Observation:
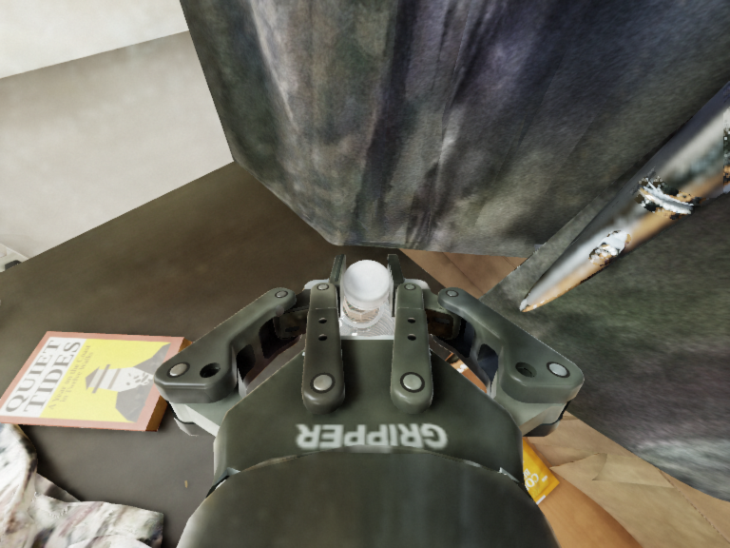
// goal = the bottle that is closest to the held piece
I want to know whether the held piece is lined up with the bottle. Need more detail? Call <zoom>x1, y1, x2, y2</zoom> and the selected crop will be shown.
<zoom>310, 240, 410, 340</zoom>
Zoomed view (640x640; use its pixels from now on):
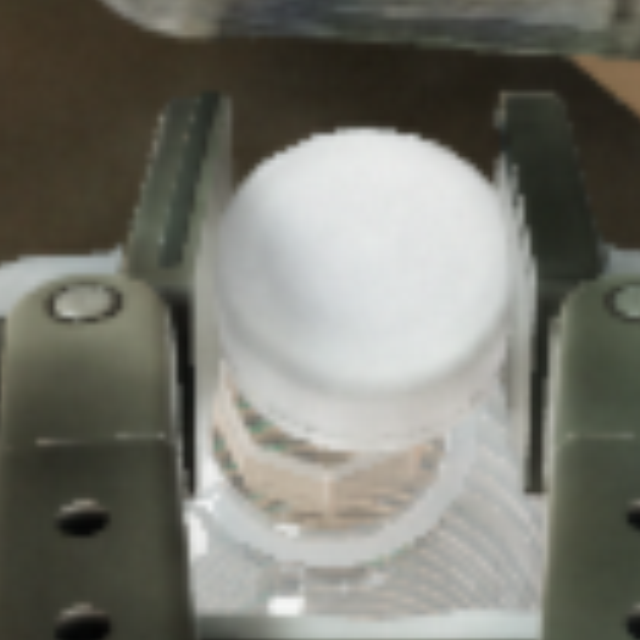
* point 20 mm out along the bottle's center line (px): (318, 274)
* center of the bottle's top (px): (323, 373)
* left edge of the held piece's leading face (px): (216, 320)
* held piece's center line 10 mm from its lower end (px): (367, 264)
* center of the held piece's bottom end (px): (365, 317)
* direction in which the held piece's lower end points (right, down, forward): [-0.01, 0.53, 0.85]
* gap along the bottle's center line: 7.9 mm
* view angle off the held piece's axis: 29°
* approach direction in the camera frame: [0.01, 0.52, 0.85]
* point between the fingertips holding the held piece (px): (366, 184)
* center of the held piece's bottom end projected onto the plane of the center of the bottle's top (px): (365, 354)
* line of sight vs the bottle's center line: 26°
